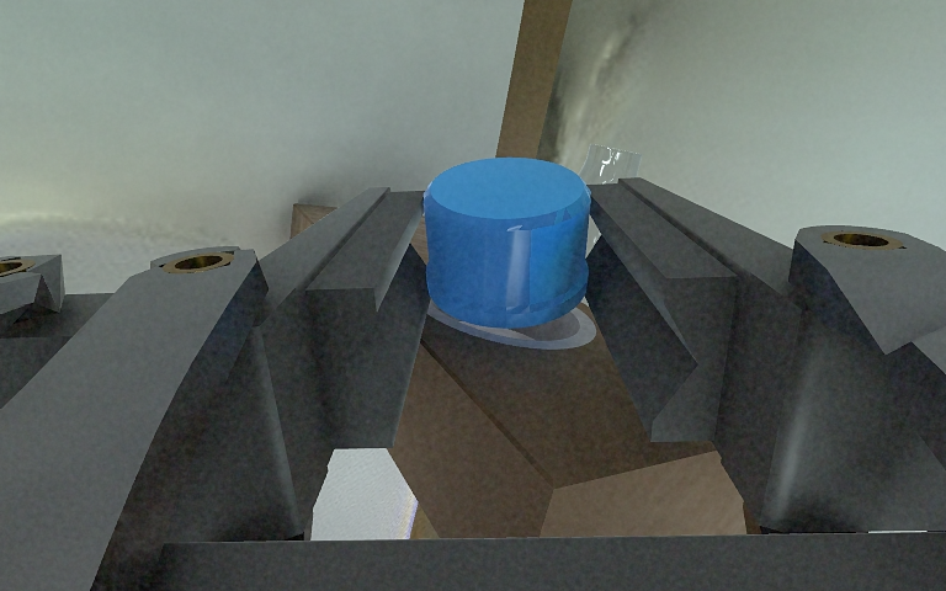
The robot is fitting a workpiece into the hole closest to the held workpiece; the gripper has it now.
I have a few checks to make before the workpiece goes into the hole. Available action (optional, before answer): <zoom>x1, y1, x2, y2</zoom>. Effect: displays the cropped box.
<zoom>340, 140, 730, 530</zoom>
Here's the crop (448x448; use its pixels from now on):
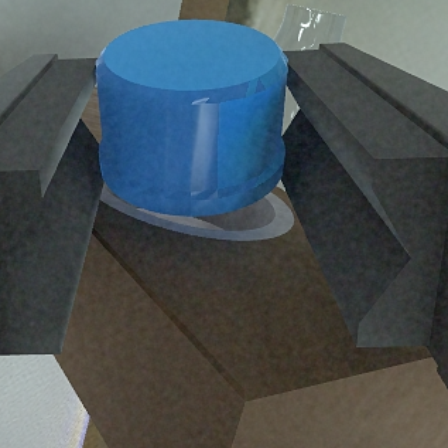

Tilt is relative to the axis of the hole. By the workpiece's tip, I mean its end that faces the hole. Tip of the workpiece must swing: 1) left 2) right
1

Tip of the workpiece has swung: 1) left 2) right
2

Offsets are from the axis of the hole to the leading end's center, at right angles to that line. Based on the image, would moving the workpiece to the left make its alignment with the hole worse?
Yes

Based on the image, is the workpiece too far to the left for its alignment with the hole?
Yes

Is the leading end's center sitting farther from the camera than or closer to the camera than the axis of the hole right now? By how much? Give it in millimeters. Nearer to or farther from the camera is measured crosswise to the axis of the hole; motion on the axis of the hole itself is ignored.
closer, 15.0 mm

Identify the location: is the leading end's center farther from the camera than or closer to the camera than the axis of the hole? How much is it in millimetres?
closer, 15.0 mm

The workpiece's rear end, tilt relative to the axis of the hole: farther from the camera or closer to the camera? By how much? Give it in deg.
closer, 18°

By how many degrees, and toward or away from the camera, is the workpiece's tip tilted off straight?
18 degrees, away from the camera.

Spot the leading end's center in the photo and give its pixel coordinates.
(191, 160)

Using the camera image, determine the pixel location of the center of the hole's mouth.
(187, 191)

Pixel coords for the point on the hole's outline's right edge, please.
(275, 212)

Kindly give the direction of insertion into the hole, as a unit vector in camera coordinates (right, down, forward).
[-0.20, 0.93, 0.32]

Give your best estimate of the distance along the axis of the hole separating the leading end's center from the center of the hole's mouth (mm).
11.0 mm

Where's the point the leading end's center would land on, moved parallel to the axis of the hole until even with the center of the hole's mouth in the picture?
(177, 215)

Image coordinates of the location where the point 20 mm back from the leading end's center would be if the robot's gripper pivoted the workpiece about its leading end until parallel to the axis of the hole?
(217, 49)
